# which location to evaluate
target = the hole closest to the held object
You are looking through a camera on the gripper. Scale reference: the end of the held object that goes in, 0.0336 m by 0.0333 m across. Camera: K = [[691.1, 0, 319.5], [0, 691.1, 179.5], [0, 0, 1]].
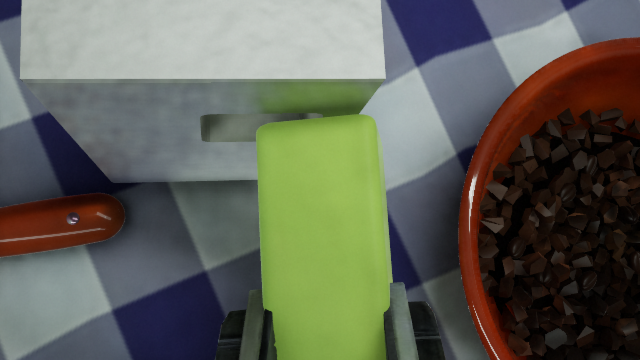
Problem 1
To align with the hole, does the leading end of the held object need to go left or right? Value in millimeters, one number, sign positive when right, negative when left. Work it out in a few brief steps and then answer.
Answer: Leading end at x=321, y=130, hole at x=259, y=128
Gap along the axis ≈ 1.9 mm
Pushed straight in, it lands at x=321, y=123
Its miss has a component of 62.6 px right
Scale that way ≈ 3.39 px/mm
Offset = 62.6 / 3.39 = 18.5 mm
Answer: -18.5
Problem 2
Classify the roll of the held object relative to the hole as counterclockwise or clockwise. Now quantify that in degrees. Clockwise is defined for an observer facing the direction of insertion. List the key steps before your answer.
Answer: Across its leading end, its midline runs from x=267, y=135 to x=377, y=125
Matched to the hole, that would run from x=266, y=131 to x=376, y=129
So it's rolled about 17° counterclockwise
Answer: counterclockwise, 17 degrees
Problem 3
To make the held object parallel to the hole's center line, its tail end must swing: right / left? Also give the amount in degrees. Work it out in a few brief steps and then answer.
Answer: Leading end at x=321, y=130
50 mm back along its center line: x=332, y=303
If it were straight, that would be at x=330, y=303
The difference has a component of 1.3 px right
At about 3.55 px/mm, that's 1.3 / 3.55 = 0.4 mm
Its tail end leans asin(0.4 / 50) = 0° that way
Answer: 0 degrees
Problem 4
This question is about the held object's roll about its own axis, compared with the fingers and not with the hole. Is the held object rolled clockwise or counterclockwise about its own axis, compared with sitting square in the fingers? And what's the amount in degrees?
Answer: counterclockwise, 6 degrees
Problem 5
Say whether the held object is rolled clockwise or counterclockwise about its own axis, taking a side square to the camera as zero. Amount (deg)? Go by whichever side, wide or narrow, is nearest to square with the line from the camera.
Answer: counterclockwise, 8 degrees
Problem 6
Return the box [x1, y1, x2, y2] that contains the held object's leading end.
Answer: [254, 110, 381, 146]
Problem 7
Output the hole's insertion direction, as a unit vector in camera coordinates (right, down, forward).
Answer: [-0.05, -0.99, 0.16]
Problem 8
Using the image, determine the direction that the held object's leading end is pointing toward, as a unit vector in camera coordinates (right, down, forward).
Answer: [-0.06, -0.98, 0.18]
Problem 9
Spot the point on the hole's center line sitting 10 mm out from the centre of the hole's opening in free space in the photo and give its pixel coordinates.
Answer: x=260, y=161
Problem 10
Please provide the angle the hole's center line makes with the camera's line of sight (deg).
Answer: 76 degrees
